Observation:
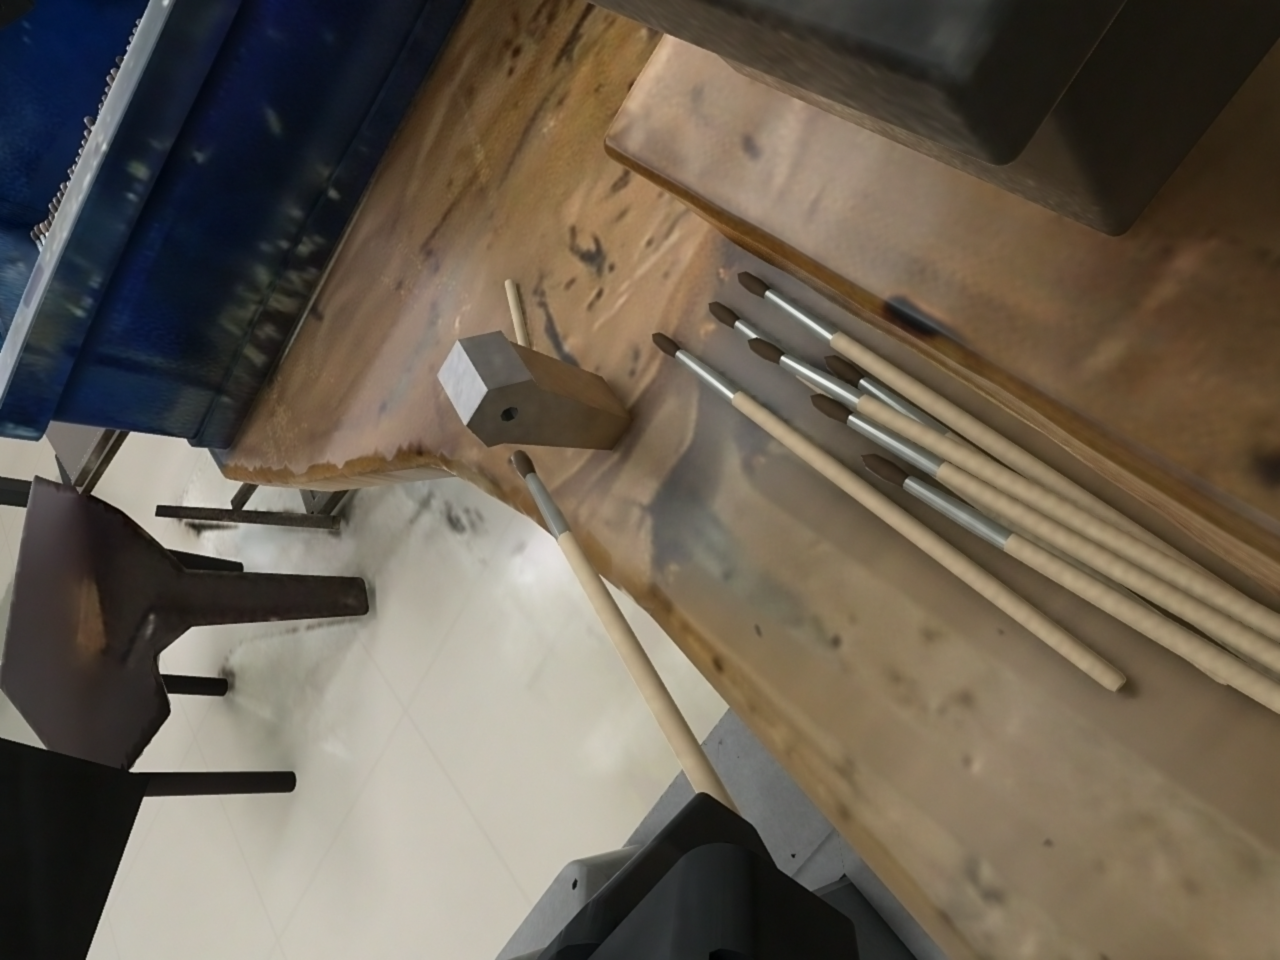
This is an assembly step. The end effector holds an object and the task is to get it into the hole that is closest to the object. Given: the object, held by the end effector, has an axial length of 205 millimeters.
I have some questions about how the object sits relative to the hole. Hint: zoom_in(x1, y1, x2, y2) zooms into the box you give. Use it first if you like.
zoom_in(410, 360, 550, 500)
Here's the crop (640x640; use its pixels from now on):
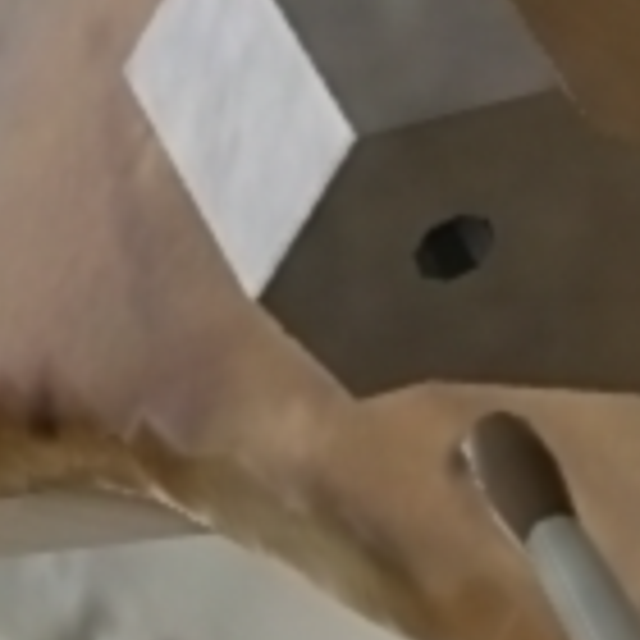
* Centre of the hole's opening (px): (454, 248)
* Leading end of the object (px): (483, 415)
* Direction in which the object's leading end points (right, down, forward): [-0.40, -0.53, 0.75]
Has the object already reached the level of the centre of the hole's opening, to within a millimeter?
No
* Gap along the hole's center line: 15.8 mm
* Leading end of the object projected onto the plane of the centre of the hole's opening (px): (403, 280)
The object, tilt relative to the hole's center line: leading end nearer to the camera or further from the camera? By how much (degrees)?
Further, 15°
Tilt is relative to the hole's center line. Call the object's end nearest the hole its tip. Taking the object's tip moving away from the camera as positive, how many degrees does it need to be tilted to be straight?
-15°
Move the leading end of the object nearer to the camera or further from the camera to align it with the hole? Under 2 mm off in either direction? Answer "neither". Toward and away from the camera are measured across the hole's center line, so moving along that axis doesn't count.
neither
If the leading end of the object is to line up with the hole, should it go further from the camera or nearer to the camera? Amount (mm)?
Nearer, 0.3 mm
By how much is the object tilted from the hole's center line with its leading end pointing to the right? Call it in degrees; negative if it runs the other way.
0
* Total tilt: 15°
